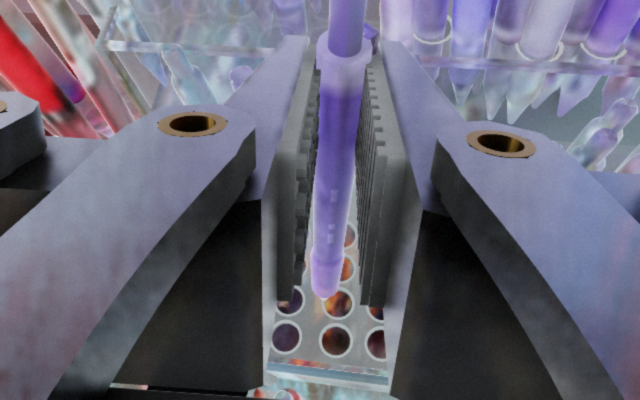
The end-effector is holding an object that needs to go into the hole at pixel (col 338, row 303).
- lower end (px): (323, 299)
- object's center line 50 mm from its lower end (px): (328, 246)
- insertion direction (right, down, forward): [0.07, 0.41, 0.91]
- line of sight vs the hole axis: 12.5°
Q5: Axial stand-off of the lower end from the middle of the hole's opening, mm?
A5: Can't tell exactly from nearly end-on: roughly 0 to 12 mm. A look from the side would help.
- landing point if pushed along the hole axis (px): (324, 301)
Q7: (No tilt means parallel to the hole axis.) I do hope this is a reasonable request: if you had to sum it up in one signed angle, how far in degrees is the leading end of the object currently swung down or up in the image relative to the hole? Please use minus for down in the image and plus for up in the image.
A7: -6.4°
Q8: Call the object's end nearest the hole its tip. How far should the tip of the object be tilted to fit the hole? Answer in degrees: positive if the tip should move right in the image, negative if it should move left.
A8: +5.3°
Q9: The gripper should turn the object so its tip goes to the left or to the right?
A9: So the tip goes to the right.
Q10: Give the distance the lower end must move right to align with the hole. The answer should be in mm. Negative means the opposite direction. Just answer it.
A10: 5.6
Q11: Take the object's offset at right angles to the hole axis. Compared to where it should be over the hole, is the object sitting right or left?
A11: left
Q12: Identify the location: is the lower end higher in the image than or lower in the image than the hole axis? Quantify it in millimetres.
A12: higher, 0.7 mm
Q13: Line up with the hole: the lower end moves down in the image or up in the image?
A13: down
